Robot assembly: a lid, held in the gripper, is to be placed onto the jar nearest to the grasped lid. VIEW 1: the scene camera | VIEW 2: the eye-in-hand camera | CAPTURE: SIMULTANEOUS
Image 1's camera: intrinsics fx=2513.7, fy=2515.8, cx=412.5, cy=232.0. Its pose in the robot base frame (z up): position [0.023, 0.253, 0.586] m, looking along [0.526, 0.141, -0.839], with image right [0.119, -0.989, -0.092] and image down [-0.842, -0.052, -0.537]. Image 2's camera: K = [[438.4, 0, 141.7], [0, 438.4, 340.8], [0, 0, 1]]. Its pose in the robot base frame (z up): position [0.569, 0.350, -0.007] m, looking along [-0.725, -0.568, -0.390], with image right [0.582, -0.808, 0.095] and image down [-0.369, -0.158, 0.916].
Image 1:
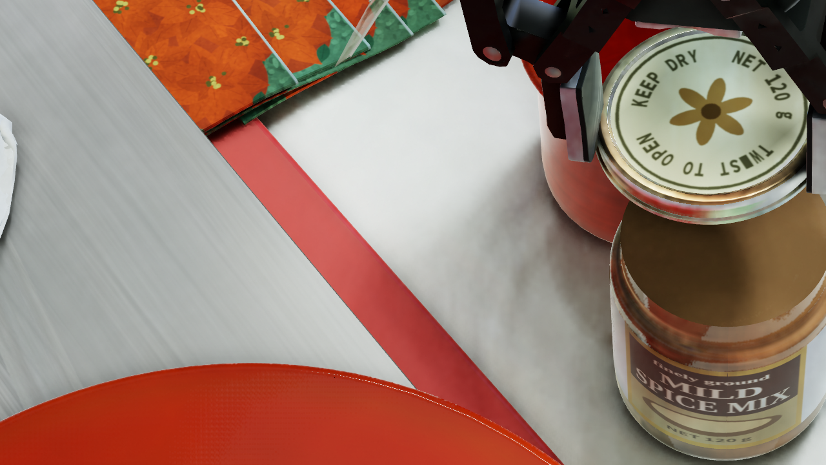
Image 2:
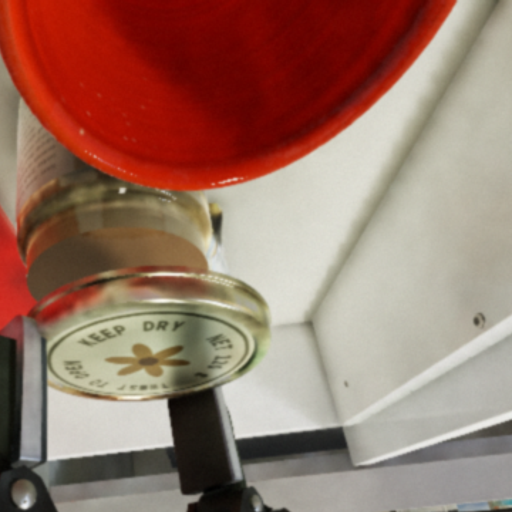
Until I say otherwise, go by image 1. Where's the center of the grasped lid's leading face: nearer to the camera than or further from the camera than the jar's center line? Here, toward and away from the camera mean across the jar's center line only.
further

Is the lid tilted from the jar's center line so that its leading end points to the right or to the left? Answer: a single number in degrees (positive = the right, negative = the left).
3.0

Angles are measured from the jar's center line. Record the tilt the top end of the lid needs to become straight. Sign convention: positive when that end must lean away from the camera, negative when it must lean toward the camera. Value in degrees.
-1.7°

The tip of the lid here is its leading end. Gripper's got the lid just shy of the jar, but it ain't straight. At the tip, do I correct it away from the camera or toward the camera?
Away

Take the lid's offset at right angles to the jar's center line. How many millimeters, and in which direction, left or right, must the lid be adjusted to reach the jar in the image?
5 mm, right

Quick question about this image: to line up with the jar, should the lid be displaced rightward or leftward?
It should be displaced rightward.
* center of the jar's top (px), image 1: (726, 235)
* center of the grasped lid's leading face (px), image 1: (712, 127)
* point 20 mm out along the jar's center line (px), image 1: (726, 200)
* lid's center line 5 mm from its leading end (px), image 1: (711, 117)
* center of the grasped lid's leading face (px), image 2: (146, 337)
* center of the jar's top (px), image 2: (119, 283)
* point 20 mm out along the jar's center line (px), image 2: (123, 332)
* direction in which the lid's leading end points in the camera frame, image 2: [-0.07, -0.90, 0.44]
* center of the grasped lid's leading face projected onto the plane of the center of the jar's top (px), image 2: (137, 252)
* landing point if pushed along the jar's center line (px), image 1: (711, 182)
